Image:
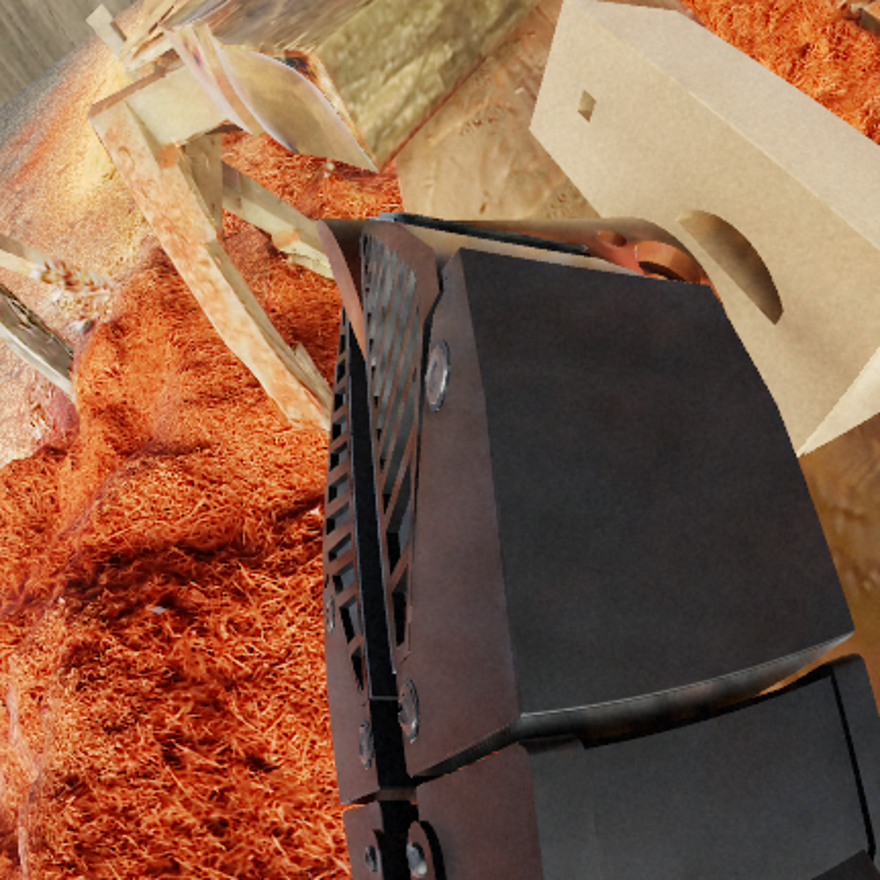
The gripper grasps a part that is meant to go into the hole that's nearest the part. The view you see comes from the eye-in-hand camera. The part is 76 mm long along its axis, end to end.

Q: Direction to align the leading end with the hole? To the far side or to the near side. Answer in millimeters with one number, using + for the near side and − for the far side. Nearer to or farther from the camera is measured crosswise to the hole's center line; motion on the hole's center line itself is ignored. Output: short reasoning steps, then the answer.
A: Leading end at (680, 257), hole at (731, 251)
Gap along the axis ≈ 10.8 mm
Pushed straight in, it lands at (715, 252)
Its miss has a component of 16.1 px to the far side
Scale that way ≈ 3.1 px/mm
Offset = 16.1 / 3.1 = 5.2 mm
So: +5.2
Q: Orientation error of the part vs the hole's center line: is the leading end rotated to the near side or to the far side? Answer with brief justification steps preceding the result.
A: Leading end at (680, 257)
50 mm back along its center line: (485, 274)
If it were straight, that would be at (466, 286)
The difference has a component of 16.8 px to the near side
At about 2.24 px/mm, that's 16.8 / 2.24 = 7.5 mm
Its back end leans asin(7.5 / 50) = 9° that way, so its leading end points to the far side
So: far side
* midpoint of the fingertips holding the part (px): (437, 280)
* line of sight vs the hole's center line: 45 deg
